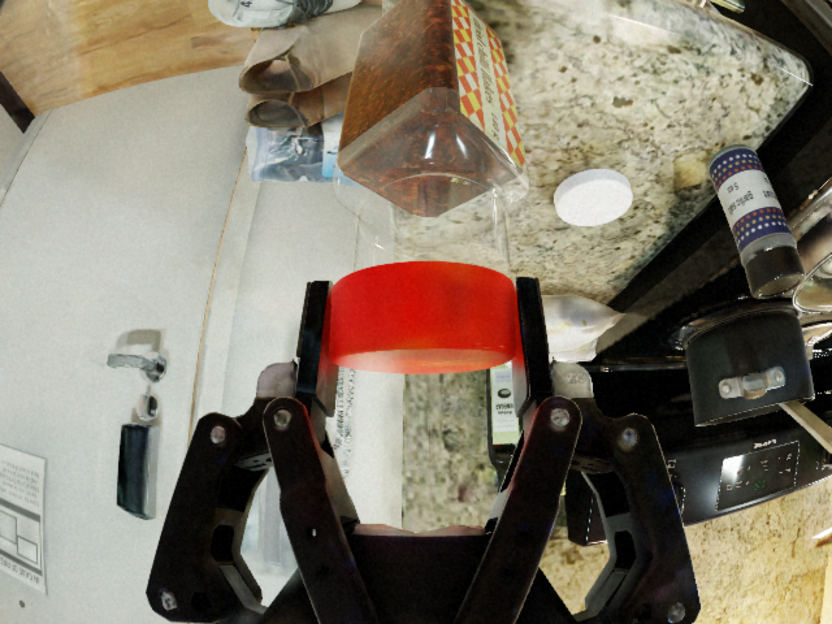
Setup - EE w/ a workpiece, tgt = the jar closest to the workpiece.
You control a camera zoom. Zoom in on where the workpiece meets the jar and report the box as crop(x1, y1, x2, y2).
crop(280, 150, 630, 500)
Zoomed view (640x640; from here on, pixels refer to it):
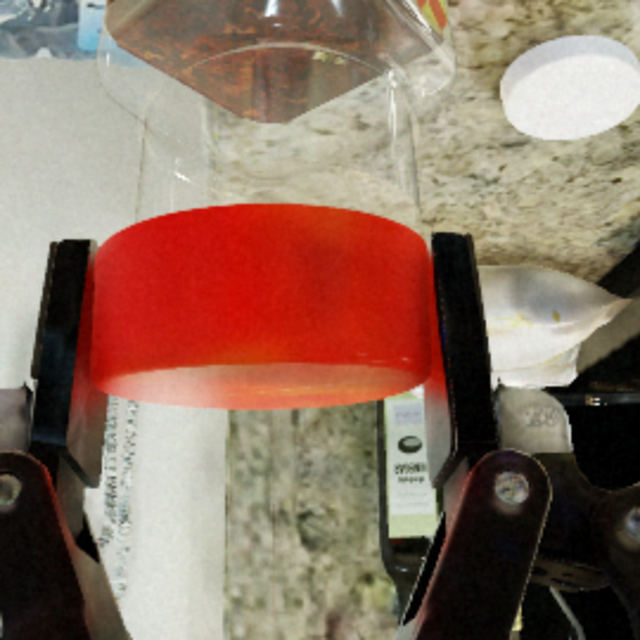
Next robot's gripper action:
Tilt the workpiece's rear end 6 degrees toward the camera, pivoting on its leading end. Shift the workpiece 2.8 mm right and 2.3 mm away from the camera. Then guide it straight on.
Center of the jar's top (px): (277, 237)
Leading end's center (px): (261, 261)
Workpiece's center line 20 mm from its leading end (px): (262, 378)
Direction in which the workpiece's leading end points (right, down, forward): [0.00, -0.97, 0.26]
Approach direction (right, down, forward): [0.01, -0.93, 0.36]
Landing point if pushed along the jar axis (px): (261, 231)
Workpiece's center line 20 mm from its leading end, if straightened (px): (261, 375)
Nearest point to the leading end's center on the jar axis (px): (278, 266)
